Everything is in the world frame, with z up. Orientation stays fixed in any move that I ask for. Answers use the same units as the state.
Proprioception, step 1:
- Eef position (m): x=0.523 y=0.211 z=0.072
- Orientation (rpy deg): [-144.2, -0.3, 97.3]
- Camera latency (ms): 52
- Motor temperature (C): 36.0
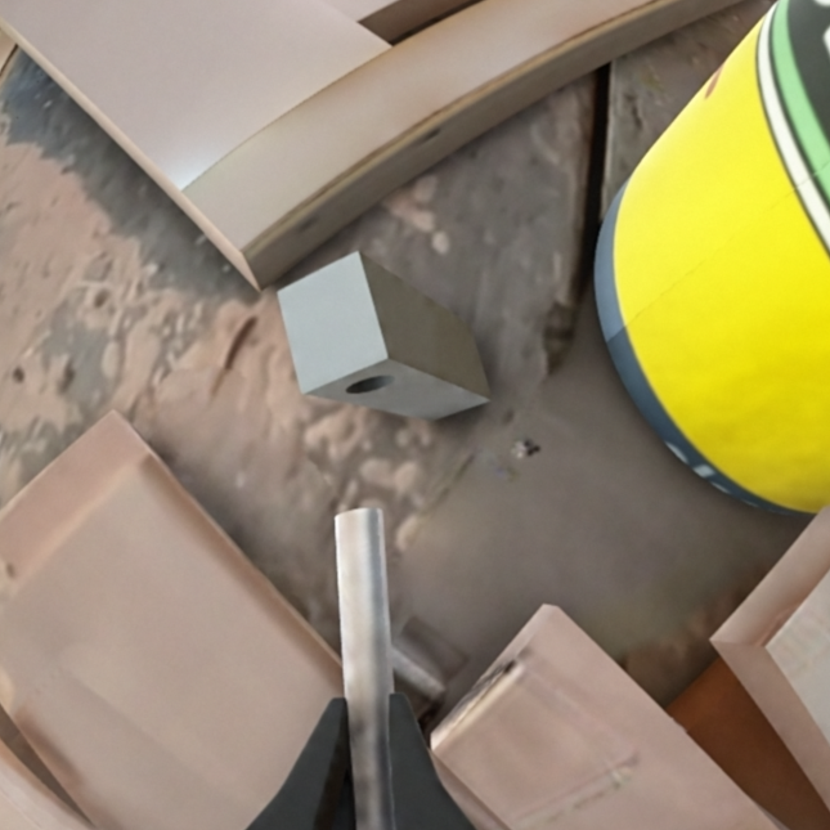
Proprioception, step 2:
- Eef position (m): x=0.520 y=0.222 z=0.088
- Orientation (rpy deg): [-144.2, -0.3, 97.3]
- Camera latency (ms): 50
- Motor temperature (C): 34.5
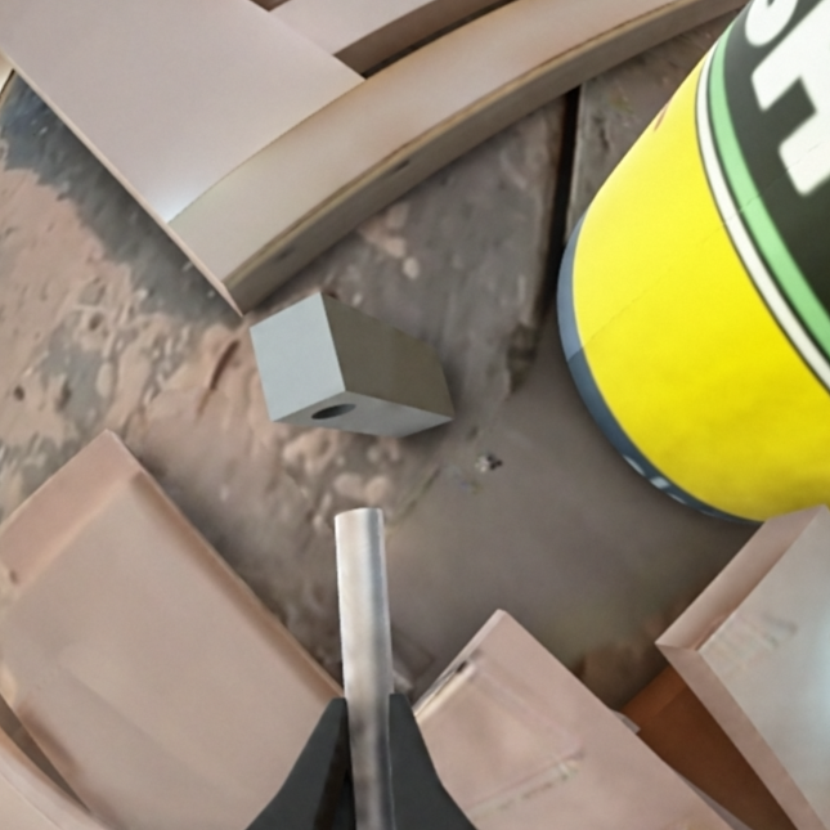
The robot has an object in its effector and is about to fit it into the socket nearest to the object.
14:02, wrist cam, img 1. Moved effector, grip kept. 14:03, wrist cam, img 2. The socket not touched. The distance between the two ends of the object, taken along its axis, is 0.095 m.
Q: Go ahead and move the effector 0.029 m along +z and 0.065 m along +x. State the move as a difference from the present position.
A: x=0.065 y=0.000 z=0.029
